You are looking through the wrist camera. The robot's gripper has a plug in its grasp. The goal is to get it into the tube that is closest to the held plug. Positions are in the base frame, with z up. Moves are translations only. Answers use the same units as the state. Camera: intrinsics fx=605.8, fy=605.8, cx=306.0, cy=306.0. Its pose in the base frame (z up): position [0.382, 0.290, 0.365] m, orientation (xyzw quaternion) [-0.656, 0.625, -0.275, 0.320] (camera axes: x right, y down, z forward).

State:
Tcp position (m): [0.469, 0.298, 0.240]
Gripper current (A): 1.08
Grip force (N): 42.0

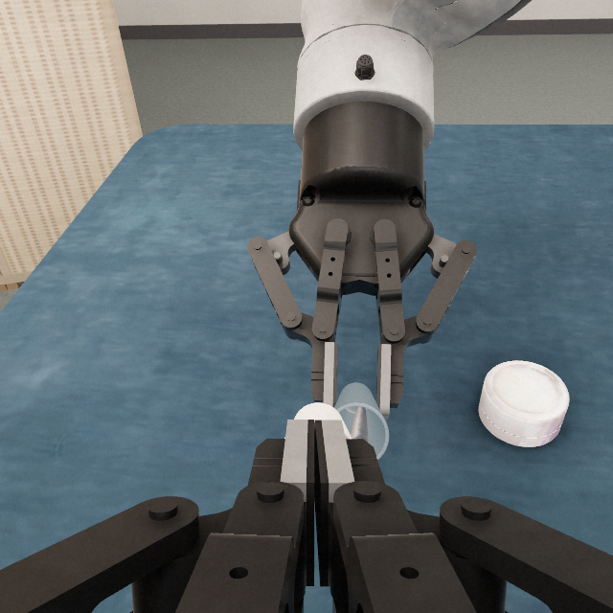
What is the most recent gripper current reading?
1.08 A
